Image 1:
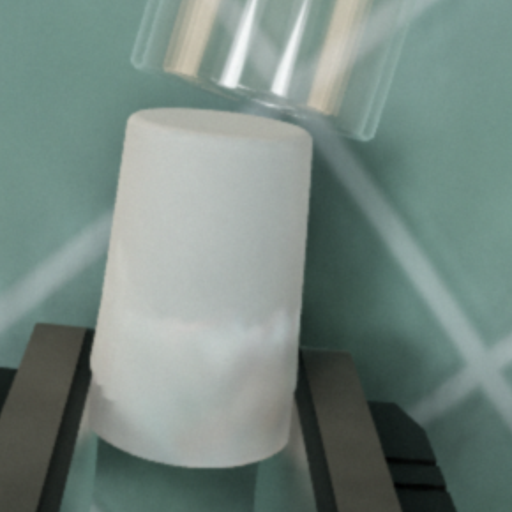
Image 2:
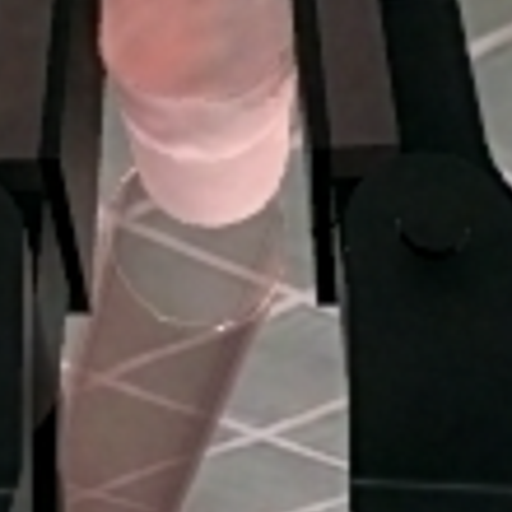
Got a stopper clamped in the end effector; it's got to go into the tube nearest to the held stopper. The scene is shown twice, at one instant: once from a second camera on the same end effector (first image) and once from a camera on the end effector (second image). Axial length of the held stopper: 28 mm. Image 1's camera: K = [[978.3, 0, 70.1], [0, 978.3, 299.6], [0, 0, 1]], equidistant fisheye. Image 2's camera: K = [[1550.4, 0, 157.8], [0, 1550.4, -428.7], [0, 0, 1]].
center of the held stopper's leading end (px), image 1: (221, 121)
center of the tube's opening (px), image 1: (251, 99)
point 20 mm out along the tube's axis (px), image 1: (176, 334)
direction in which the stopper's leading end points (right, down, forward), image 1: [0.07, -0.94, -0.32]
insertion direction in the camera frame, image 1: [0.27, -0.92, -0.29]
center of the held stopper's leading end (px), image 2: (211, 156)
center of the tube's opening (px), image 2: (196, 232)
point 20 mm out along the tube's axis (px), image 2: (226, 142)
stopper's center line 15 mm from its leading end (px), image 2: (203, 79)
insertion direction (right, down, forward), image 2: [-0.13, 0.72, 0.68]
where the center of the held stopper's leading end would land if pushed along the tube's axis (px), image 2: (207, 168)
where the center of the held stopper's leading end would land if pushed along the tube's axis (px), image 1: (230, 89)
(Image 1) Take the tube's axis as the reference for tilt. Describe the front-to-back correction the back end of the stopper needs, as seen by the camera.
Leaning toward the camera
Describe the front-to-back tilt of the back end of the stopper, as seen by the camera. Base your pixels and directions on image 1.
Leaning away from the camera
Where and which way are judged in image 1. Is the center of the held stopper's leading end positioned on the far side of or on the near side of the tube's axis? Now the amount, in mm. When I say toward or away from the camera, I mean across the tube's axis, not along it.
far side, 7 mm
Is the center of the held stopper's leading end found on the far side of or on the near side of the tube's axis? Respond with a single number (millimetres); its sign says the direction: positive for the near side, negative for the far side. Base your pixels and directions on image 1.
-7
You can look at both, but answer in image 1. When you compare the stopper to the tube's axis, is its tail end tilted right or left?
right
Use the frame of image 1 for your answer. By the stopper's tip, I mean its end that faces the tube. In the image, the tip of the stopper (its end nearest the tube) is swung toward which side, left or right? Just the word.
left
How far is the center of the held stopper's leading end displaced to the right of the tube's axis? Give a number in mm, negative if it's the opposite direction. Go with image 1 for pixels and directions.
-2
